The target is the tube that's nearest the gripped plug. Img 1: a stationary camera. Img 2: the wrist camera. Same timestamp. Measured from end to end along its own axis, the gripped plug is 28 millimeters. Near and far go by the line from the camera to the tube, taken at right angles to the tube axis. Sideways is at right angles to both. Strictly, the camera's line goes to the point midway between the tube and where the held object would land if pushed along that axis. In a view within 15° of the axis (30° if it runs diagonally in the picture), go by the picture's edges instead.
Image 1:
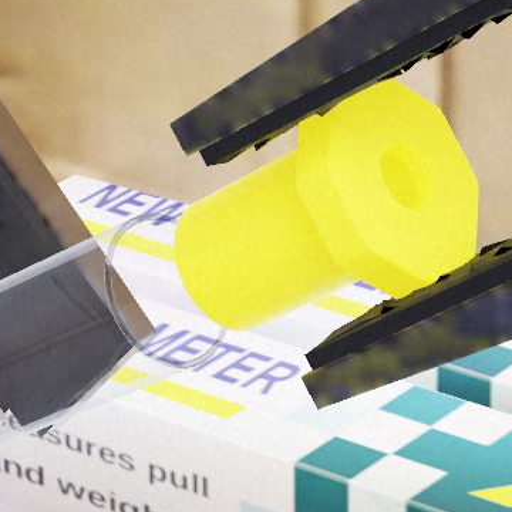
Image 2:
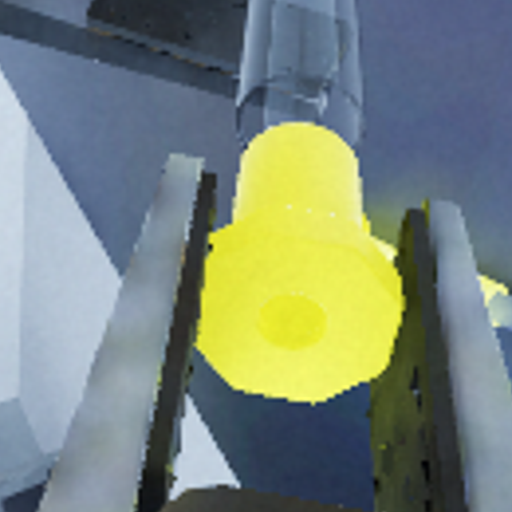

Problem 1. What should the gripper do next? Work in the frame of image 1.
Swing the gripped plug's tail end 2° toward the bottom of the picture and 6° nearer to the camera, pivoting on its leading end. Then slide it straight in.
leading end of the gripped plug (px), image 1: (222,267)
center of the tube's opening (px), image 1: (170,289)
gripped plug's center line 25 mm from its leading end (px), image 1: (383,187)
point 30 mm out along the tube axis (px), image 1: (345,212)
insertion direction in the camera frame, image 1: [-0.55, 0.21, 0.81]
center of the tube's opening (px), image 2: (300,127)
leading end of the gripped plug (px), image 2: (299,171)
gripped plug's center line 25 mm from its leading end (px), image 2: (293,300)
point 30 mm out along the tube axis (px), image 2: (295,289)
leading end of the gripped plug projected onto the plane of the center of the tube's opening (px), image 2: (300,127)
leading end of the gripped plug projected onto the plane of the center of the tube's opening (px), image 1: (170,289)
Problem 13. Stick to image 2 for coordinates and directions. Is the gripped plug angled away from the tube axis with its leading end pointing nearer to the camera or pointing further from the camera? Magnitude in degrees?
further, 6°
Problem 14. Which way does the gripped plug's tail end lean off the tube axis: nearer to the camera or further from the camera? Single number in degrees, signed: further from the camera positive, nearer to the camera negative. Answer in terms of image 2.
-6
